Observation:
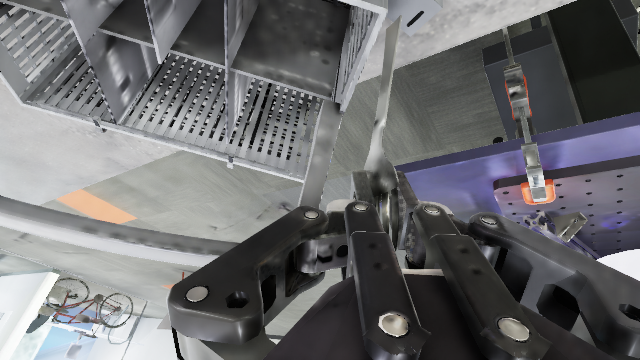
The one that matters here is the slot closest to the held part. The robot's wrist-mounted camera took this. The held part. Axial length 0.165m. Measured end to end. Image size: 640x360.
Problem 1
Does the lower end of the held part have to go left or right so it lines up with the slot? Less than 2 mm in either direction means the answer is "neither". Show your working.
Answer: Leading end at [394, 22], slot at [415, 19]
Gap along the axis ≈ 15.9 mm
Pushed straight in, it lands at [395, 9]
Its miss has a component of 20.5 px left
Scale that way ≈ 1.47 px/mm
Offset = 20.5 / 1.47 = 13.9 mm
Answer: Right
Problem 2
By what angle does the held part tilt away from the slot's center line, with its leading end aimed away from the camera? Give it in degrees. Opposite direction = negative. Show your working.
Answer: Leading end at [394, 22]
50 mm back along its center line: [390, 73]
If it were straight, that would be at [389, 71]
The difference has a component of 1.7 px farther from the camera
At about 1.38 px/mm, that's 1.7 / 1.38 = 1.2 mm
Its back end leans asin(1.2 / 50) = 1° that way, so its leading end points closer to the camera
Answer: -1
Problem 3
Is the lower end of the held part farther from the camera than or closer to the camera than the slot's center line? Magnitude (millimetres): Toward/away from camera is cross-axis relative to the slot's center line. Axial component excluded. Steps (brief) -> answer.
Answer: Leading end at [394, 22], slot at [415, 19]
Gap along the axis ≈ 15.9 mm
Pushed straight in, it lands at [395, 9]
Its miss has a component of 10.4 px closer to the camera
Scale that way ≈ 1.37 px/mm
Offset = 10.4 / 1.37 = 7.6 mm
Answer: 7.6 mm closer
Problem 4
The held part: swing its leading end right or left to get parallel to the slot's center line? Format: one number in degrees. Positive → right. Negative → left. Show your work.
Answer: Leading end at [394, 22]
50 mm back along its center line: [390, 73]
If it were straight, that would be at [389, 71]
The difference has a component of 0.8 px right
At about 1.72 px/mm, that's 0.8 / 1.72 = 0.5 mm
Its back end leans asin(0.5 / 50) = 1° that way, so its leading end points left
Answer: 1
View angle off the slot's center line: 31°
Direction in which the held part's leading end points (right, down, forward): [0.16, -0.84, 0.52]
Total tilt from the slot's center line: 2°
